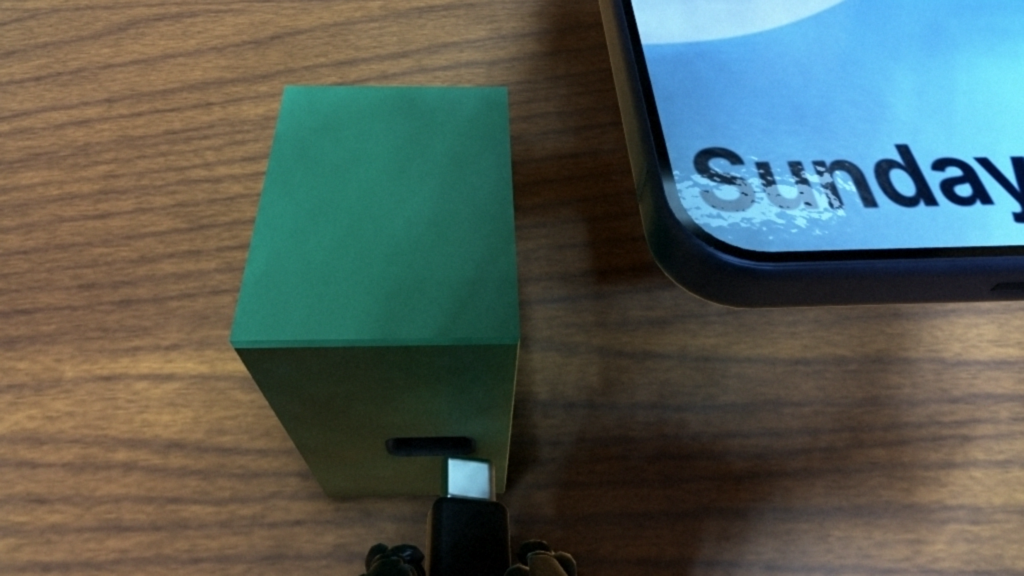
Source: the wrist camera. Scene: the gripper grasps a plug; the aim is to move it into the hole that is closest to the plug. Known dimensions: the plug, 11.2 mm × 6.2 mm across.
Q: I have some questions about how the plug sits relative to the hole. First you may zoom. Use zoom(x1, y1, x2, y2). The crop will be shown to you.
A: zoom(330, 306, 600, 576)
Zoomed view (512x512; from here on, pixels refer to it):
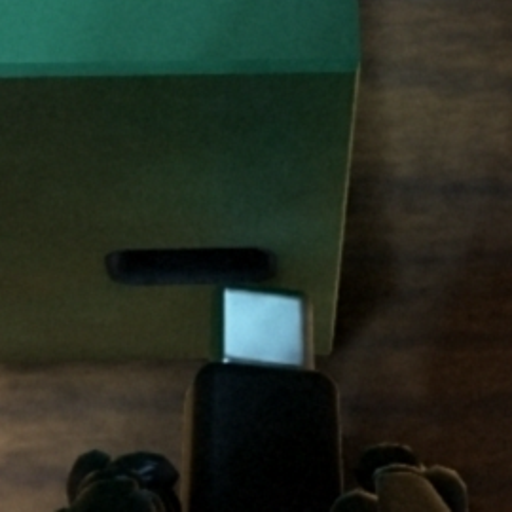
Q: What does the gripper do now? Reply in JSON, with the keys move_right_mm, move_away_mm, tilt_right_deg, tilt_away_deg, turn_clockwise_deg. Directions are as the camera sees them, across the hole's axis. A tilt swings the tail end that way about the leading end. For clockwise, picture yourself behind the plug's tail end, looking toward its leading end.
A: {"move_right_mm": -5.7, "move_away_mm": 1.7, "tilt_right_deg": 0, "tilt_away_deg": 10, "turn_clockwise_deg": -15}
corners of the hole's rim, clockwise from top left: [108, 251], [269, 247], [269, 281], [118, 284]
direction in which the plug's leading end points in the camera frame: [-0.05, -0.72, 0.69]
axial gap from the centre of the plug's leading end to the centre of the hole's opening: 3 mm
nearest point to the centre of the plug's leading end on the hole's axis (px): [191, 296]
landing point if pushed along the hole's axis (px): [261, 258]
